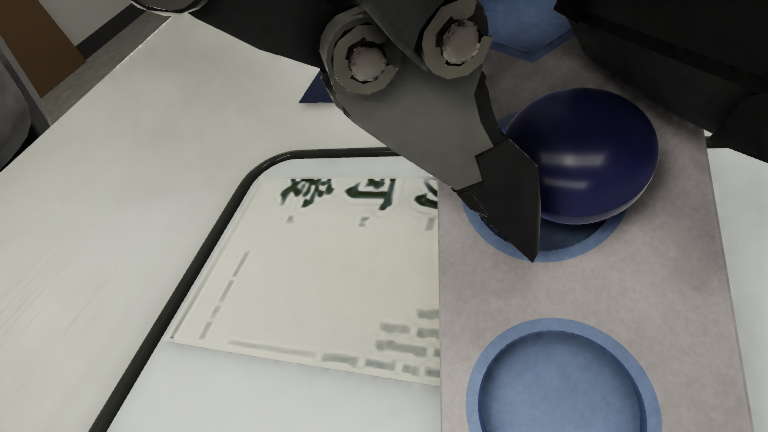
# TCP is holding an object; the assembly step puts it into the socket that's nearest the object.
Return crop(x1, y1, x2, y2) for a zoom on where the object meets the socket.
crop(408, 0, 768, 360)
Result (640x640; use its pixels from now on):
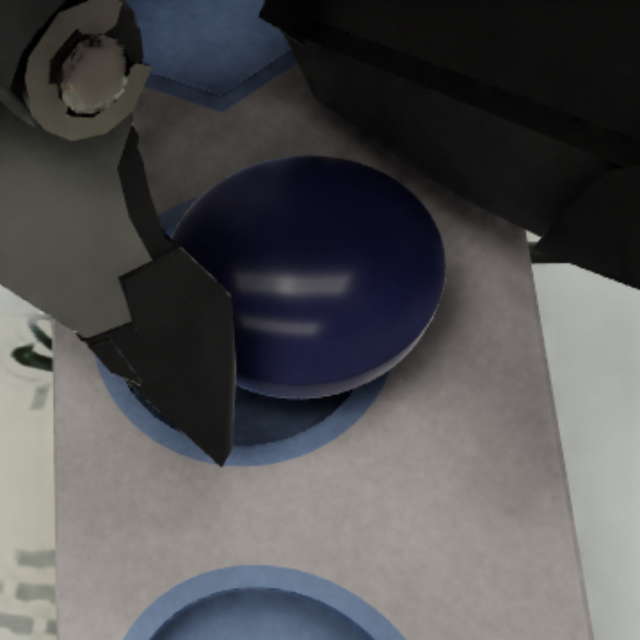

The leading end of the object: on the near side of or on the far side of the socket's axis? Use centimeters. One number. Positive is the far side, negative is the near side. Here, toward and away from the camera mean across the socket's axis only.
+0.3

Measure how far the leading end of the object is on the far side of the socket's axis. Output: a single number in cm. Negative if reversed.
+0.3

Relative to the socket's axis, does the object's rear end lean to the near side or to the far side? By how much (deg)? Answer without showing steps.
8° to the far side
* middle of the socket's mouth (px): [237, 322]
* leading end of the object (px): [295, 290]
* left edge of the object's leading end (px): [172, 283]
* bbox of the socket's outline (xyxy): [111, 207, 375, 445]
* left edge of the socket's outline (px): [112, 311]
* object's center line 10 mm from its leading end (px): [299, 247]
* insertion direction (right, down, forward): [0.29, 0.25, 0.92]
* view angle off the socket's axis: 18°
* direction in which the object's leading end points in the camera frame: [0.30, 0.38, 0.87]
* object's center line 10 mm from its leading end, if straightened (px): [302, 259]
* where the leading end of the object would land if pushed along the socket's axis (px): [291, 307]
